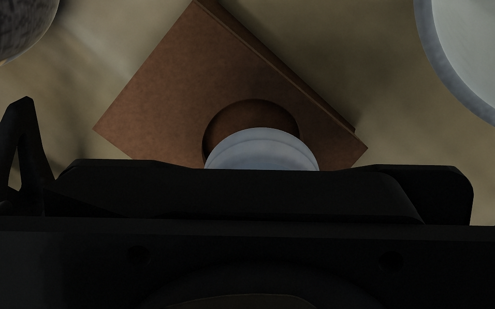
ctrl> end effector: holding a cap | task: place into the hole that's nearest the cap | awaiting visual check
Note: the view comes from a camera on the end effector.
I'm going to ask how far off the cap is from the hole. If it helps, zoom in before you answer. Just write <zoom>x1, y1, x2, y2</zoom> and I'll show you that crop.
<zoom>160, 50, 410, 300</zoom>
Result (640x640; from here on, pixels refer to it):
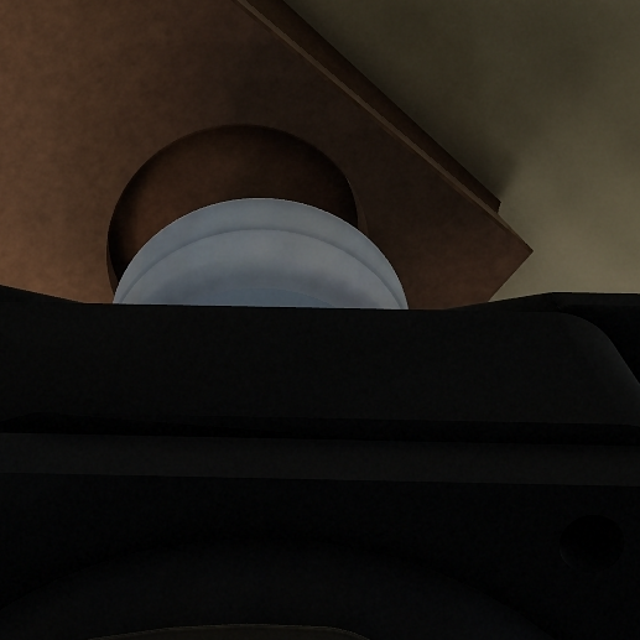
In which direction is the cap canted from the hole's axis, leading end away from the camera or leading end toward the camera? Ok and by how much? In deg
9 degrees toward
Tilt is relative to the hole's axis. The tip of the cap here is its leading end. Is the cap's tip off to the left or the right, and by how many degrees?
The right, 7°
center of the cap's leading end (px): (259, 332)
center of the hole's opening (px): (238, 253)
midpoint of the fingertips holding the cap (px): (259, 362)
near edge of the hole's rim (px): (207, 128)
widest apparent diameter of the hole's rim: 263 px
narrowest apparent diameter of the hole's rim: 251 px
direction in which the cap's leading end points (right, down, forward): [0.02, -0.45, 0.89]
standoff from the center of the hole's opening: 38.2 mm
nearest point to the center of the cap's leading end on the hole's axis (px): (257, 330)
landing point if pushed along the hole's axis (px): (240, 255)
